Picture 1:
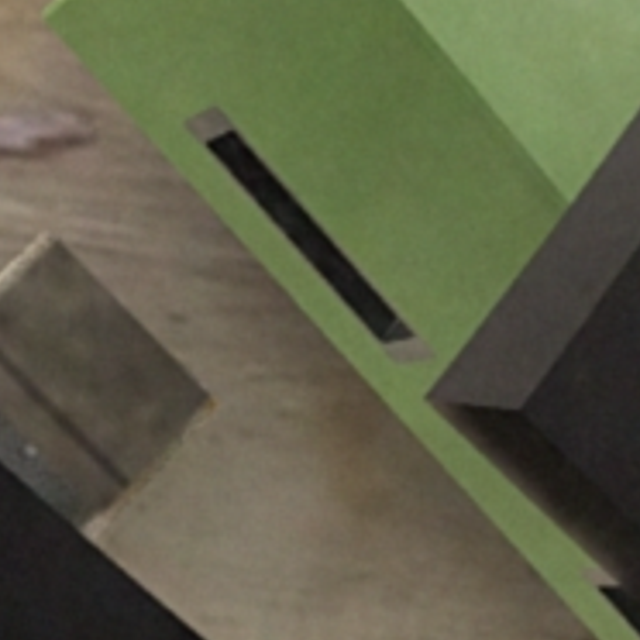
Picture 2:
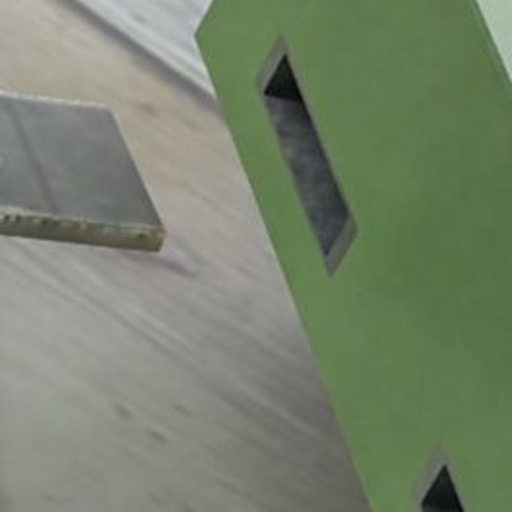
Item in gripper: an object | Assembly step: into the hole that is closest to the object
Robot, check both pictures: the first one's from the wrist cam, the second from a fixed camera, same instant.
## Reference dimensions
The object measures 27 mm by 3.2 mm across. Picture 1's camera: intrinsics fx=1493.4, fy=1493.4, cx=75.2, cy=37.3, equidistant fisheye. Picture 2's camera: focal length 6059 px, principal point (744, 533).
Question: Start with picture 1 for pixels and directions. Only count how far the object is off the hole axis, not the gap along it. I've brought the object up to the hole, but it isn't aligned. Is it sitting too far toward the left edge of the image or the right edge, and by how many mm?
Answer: The left edge, 9.0 mm
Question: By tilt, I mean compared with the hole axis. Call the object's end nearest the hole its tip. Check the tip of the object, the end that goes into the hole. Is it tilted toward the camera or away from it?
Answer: Toward the camera
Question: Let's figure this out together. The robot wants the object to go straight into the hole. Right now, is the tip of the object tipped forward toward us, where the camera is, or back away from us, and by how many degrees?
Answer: Forward toward us, 4 degrees.
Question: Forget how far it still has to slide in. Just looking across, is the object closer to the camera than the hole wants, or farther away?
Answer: farther away
